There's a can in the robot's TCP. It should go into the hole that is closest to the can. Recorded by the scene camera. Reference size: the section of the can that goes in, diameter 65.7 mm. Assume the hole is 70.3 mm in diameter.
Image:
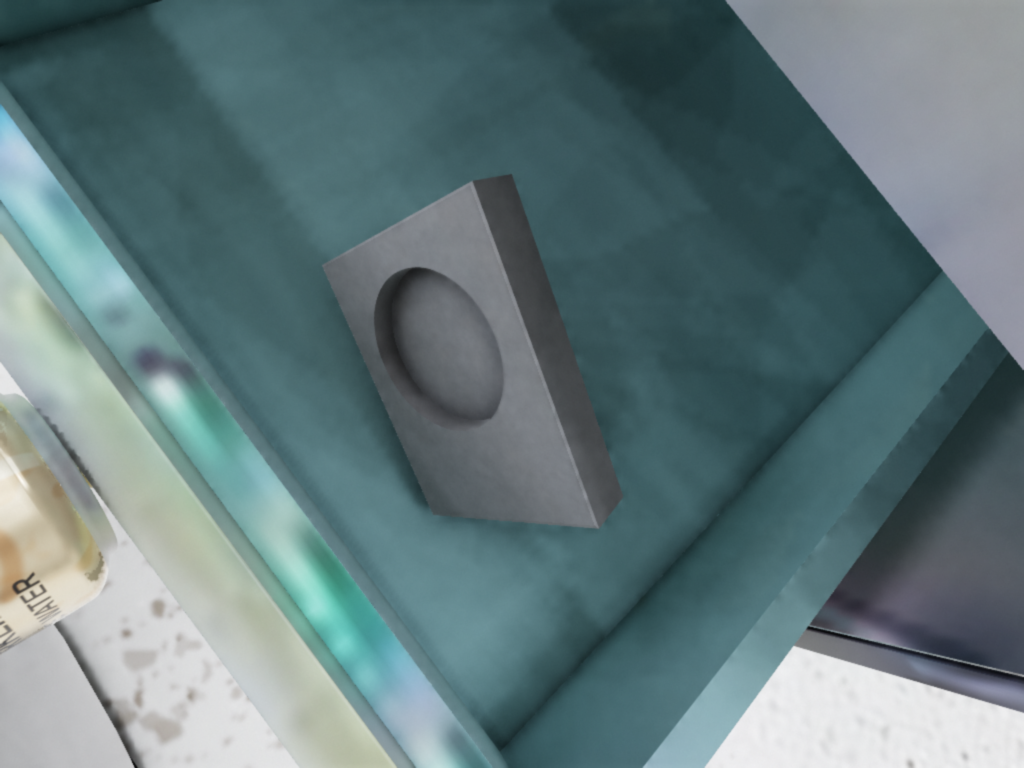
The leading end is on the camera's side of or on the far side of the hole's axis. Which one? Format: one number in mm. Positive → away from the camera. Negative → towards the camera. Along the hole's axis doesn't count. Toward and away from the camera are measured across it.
+24.3
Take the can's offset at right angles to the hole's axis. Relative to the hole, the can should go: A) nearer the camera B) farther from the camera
A
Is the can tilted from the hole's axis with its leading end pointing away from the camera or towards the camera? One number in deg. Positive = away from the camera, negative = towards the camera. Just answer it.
-1
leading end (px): [69, 473]
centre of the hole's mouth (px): [433, 353]
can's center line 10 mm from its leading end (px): [23, 493]
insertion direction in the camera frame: [0.58, -0.39, 0.71]
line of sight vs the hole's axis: 50°
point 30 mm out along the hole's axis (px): [377, 382]
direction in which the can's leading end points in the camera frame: [0.59, -0.41, 0.70]
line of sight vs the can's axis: 85°
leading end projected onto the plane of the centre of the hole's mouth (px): [385, 336]
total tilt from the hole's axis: 1°
